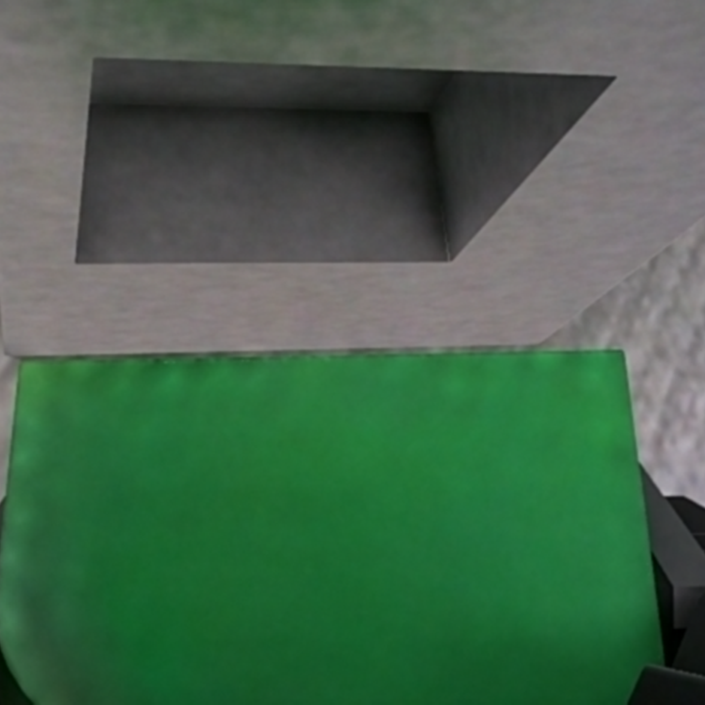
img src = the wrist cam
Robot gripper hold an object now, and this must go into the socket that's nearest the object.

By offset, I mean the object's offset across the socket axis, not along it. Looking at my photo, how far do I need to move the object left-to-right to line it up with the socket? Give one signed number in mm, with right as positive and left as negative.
+0.6 mm

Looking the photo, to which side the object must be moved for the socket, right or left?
Right

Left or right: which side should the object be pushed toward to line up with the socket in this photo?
right

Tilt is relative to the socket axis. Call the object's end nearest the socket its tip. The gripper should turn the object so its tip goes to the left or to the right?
So the tip goes to the left.

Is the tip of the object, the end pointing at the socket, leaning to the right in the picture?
Yes

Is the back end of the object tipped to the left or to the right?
left
